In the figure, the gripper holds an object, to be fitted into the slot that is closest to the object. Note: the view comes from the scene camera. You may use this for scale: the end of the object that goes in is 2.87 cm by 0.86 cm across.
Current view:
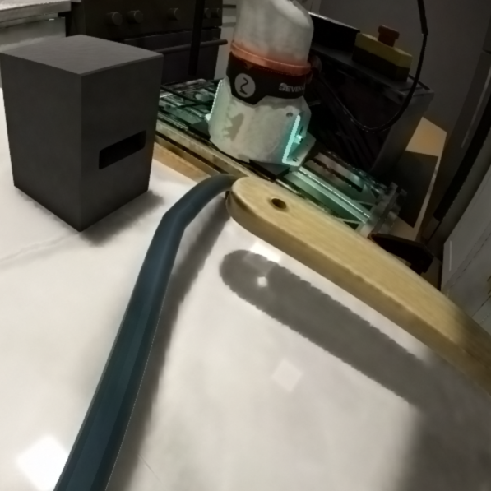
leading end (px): (232, 189)
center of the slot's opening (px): (123, 148)
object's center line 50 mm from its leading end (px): (347, 257)
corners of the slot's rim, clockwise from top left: (99, 150), (146, 129), (144, 147), (98, 171)
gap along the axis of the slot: 46.4 mm
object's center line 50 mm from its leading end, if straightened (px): (347, 259)
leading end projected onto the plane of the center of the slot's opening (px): (138, 141)

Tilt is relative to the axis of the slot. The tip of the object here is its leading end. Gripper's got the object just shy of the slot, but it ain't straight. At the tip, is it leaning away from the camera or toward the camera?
Toward

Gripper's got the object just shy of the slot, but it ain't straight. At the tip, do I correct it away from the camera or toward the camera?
Away

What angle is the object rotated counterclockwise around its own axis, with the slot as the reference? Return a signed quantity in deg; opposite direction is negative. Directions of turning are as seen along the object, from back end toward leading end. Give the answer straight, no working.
-3.4

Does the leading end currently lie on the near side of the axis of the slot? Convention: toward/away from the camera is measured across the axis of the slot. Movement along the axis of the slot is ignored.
no

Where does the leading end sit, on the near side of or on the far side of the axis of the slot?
far side
